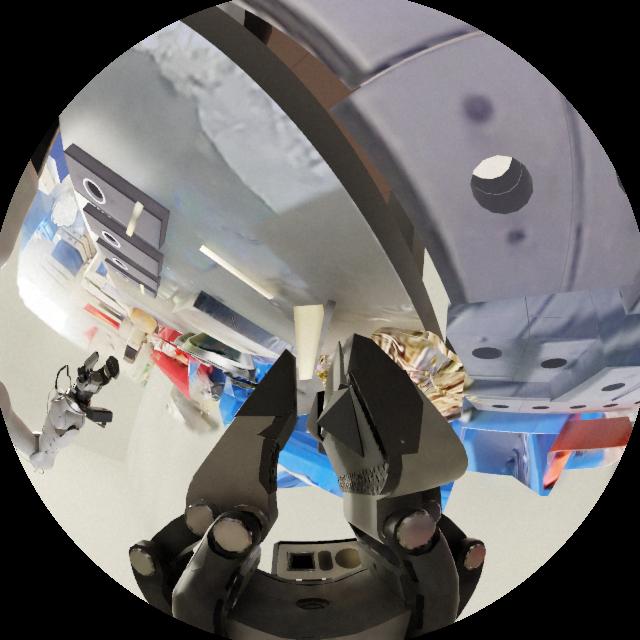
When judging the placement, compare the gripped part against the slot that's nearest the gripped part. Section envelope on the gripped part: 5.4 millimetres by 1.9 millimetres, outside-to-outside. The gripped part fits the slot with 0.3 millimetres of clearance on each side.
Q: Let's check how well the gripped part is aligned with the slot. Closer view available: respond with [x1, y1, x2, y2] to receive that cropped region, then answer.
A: [240, 320, 340, 420]
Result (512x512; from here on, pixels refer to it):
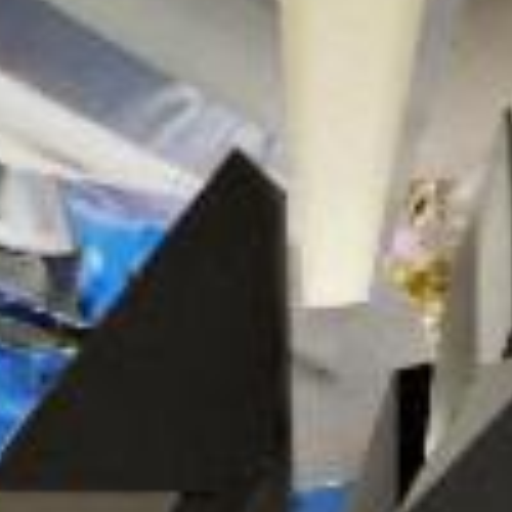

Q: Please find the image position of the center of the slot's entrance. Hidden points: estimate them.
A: [310, 364]

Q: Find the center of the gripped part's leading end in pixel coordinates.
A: [334, 293]

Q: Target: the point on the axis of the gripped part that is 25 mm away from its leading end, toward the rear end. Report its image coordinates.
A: [337, 224]

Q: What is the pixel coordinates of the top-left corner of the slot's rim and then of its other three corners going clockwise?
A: [288, 345], [338, 363], [331, 384], [281, 366]

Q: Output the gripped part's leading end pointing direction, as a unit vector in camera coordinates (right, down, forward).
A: [-0.07, 0.42, 0.90]

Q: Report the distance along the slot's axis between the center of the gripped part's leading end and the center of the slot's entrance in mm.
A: Unclear when looking along the axis: about 29 to 44 mm. A side view would help.

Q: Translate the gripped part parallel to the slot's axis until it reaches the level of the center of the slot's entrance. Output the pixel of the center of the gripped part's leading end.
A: [332, 327]

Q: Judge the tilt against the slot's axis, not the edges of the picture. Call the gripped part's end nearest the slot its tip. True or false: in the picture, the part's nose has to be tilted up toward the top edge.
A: True

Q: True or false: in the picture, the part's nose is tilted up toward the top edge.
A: False

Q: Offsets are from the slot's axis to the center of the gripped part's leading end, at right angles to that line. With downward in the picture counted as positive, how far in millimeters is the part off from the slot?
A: -4.4 mm

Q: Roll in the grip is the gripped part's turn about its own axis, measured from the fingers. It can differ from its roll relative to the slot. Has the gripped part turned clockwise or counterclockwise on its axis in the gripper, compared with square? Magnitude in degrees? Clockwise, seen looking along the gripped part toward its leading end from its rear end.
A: 7° counterclockwise

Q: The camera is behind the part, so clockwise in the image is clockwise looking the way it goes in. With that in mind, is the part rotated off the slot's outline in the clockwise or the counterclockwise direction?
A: It's rotated off in the counterclockwise direction.

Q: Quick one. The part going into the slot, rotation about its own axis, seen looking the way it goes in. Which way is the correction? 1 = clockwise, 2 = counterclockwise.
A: 1
